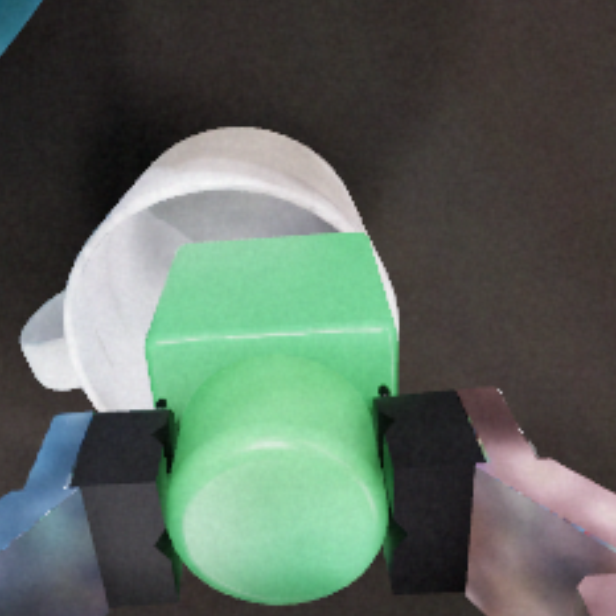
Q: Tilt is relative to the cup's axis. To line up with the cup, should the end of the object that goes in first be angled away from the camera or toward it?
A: toward
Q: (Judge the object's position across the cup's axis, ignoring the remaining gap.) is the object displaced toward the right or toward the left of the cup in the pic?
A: toward the right
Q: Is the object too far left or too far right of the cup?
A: right
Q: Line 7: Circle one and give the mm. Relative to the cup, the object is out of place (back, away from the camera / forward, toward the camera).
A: Forward, toward the camera, 9.7 mm
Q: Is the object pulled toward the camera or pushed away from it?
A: pulled
